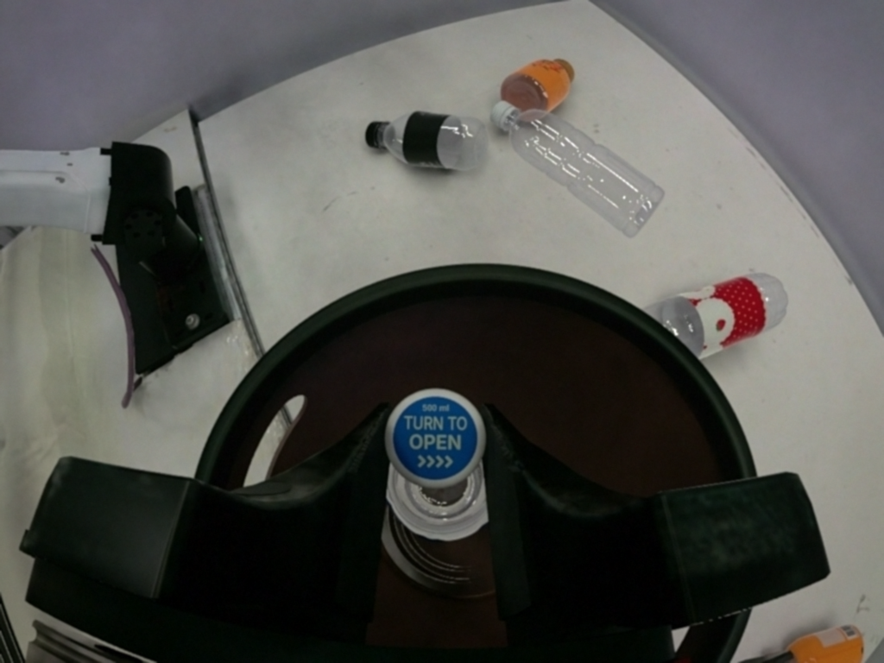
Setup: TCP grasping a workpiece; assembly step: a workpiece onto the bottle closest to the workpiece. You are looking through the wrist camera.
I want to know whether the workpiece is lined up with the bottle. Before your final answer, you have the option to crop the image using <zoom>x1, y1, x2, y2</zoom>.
<zoom>320, 340, 560, 580</zoom>
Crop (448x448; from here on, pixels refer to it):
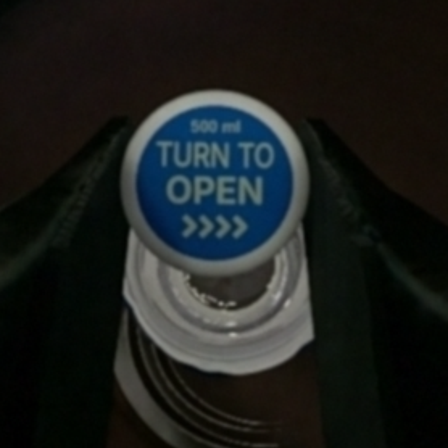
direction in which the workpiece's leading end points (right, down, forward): [0.01, 0.31, 0.95]
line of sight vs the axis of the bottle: 1.0°
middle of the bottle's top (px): (226, 266)
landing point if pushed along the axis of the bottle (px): (219, 199)
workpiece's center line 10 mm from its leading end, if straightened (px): (214, 183)

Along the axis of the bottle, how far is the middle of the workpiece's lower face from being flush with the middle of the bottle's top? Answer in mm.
Unclear from nearly end-on: probably 15 to 33 mm. A look from the side would settle it.
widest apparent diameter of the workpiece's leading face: 178 px
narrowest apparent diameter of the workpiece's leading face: 174 px

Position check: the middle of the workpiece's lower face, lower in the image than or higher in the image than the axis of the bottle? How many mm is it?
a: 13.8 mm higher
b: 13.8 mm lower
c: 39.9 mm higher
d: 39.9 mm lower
a

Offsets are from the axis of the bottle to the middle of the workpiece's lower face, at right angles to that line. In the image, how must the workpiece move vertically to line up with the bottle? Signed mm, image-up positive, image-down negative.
-13.8 mm
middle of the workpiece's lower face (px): (216, 189)
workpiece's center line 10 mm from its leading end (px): (215, 184)
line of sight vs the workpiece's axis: 4.2°
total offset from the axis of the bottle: 13.8 mm
